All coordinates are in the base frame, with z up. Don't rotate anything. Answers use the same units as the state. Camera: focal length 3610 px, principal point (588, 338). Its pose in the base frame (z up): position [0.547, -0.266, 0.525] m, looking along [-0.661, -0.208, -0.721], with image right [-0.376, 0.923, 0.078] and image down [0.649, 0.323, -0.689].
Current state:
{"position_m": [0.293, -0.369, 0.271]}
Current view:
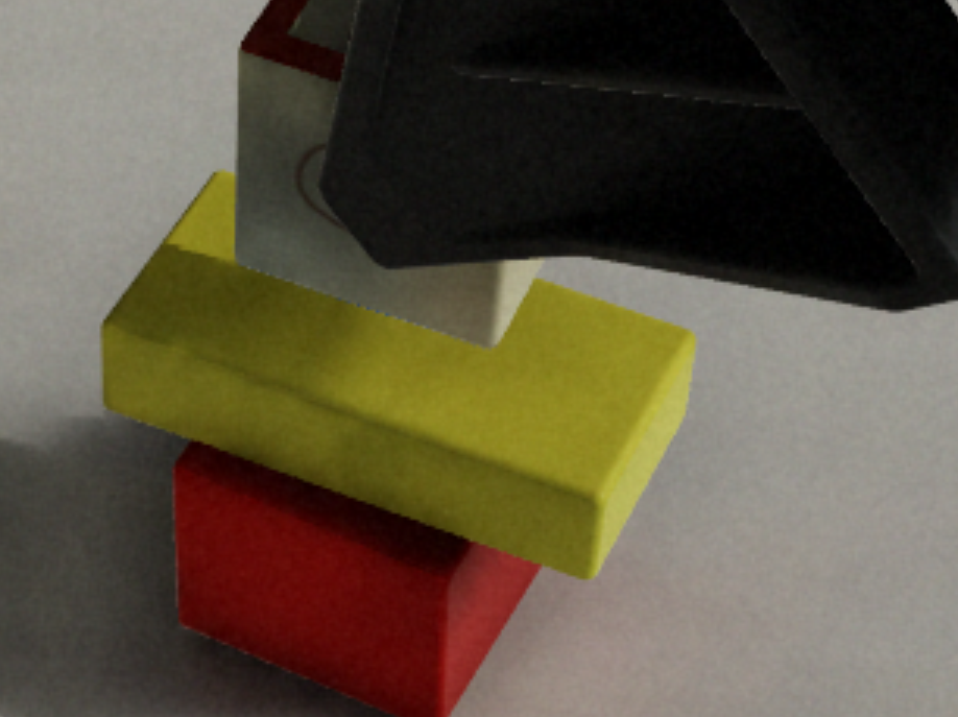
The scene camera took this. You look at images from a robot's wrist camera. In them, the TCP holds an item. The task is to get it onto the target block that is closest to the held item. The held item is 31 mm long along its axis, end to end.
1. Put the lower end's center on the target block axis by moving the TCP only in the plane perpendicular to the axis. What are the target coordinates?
[0.291, -0.371, 0.271]
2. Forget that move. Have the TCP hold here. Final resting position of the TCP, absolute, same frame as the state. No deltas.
[0.293, -0.369, 0.271]
